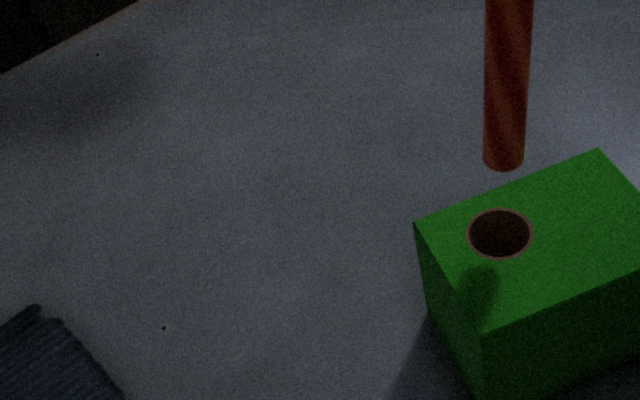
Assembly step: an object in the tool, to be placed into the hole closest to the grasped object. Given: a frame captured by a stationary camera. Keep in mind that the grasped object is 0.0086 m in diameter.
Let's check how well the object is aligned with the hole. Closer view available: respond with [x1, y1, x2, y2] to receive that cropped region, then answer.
[360, 10, 630, 280]
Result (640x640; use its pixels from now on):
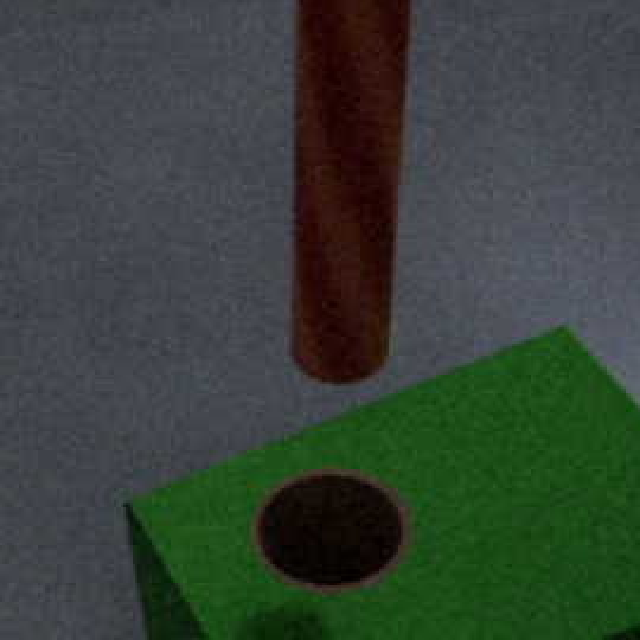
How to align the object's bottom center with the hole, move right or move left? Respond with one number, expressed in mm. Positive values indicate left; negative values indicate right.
1
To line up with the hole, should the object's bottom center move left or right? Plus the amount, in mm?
1 mm left
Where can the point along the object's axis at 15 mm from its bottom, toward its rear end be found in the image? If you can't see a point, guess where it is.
[344, 222]
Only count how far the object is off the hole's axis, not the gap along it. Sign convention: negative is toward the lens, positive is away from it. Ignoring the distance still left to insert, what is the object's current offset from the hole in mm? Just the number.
3
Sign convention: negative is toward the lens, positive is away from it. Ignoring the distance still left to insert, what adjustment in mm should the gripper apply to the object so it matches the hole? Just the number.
-3
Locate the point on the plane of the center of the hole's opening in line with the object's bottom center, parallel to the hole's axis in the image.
[342, 502]
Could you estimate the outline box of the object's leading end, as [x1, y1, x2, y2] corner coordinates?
[290, 322, 388, 386]
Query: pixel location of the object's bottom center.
[339, 354]
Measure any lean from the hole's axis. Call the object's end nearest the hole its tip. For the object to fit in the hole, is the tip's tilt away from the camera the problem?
No
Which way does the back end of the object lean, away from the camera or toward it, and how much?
Away from the camera, 4 degrees.
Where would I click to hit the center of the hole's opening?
[329, 529]
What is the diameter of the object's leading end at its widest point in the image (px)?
98
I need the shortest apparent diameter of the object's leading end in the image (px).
64
